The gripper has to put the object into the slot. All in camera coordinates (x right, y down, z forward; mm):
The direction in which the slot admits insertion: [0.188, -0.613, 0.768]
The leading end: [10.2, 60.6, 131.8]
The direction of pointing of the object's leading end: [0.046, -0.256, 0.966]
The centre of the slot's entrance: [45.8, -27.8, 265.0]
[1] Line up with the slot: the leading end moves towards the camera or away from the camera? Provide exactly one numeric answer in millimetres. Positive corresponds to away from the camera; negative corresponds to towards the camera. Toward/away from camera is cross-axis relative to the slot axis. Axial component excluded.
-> +14.1

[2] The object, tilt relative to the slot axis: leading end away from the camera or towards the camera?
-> away

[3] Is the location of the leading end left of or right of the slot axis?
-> left

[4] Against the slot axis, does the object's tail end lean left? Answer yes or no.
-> no
